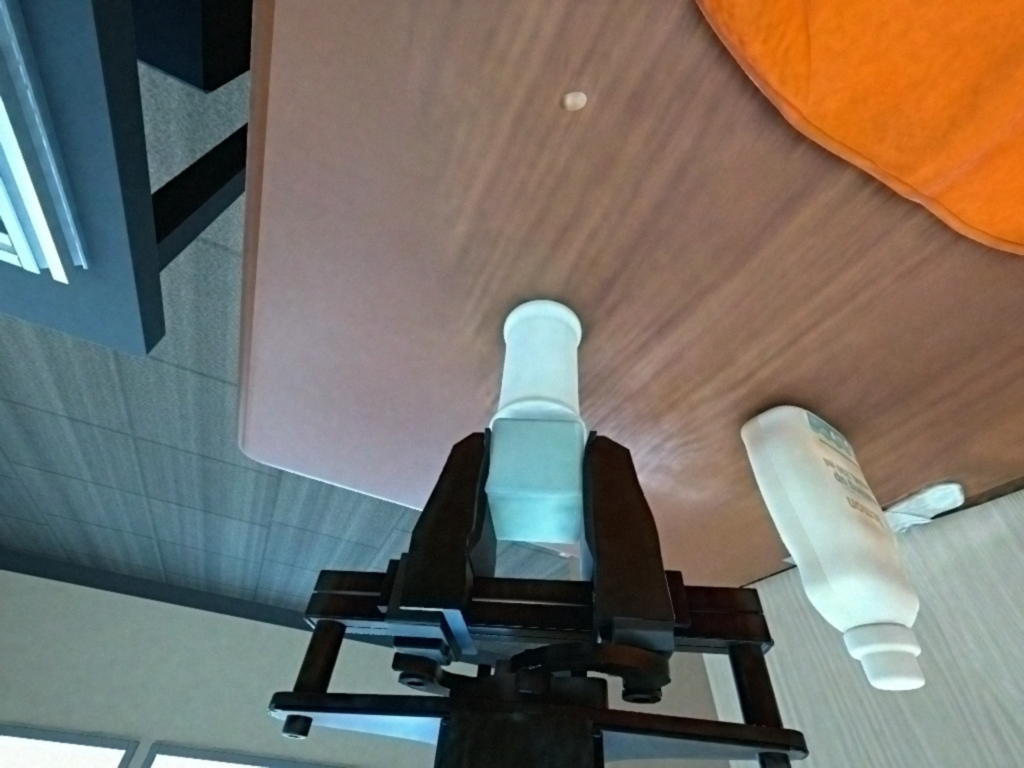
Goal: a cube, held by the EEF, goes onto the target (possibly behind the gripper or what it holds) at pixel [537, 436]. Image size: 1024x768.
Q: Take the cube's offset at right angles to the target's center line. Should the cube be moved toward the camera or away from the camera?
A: away from the camera
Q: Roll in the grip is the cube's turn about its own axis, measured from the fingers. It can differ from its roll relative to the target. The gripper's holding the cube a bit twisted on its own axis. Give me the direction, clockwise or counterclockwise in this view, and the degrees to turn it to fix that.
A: Counterclockwise, 3°
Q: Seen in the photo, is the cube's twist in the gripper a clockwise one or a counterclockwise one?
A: It's a clockwise twist.
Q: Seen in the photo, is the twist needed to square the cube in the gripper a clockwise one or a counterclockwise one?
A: It's a counterclockwise twist.
